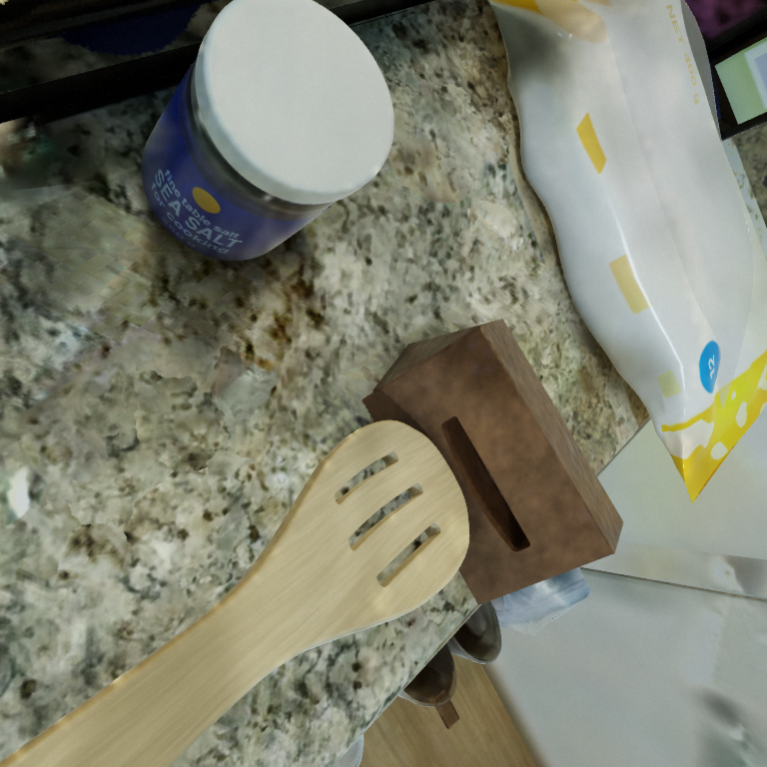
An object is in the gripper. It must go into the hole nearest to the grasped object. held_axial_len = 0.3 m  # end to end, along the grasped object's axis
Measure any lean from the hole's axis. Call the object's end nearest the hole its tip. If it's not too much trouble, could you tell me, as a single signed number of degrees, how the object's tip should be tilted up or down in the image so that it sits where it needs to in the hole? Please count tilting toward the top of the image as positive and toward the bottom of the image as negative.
-3°
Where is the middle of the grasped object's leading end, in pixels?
(444, 469)
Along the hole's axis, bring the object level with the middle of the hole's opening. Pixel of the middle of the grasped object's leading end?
(445, 469)
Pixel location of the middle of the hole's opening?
(481, 485)
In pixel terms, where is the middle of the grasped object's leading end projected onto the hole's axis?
(481, 486)
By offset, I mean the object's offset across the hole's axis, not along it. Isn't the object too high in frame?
Yes
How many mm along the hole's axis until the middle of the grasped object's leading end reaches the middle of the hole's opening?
1.1 mm
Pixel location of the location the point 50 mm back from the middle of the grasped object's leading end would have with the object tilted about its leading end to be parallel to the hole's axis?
(389, 515)
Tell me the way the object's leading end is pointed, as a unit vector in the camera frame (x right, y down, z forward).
[0.46, -0.21, 0.86]
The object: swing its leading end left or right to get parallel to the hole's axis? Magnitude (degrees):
Left, 2 degrees
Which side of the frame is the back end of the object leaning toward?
Left
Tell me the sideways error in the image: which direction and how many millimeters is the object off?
Left, 14.6 mm
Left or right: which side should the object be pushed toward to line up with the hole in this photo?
right
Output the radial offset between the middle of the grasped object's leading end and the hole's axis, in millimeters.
15.2 mm
